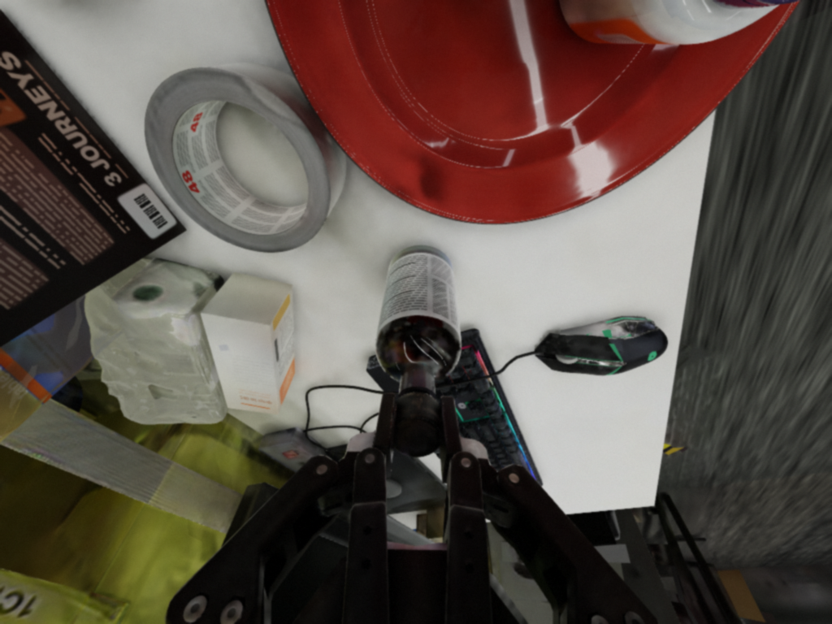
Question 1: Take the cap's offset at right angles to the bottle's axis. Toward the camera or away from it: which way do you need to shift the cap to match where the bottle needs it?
Away

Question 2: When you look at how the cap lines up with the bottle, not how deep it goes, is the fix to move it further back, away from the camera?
Yes

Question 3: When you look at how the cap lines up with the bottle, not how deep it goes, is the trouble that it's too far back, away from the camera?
No

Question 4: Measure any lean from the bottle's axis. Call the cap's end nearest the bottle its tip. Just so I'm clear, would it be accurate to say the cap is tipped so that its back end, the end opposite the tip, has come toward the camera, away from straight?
Yes
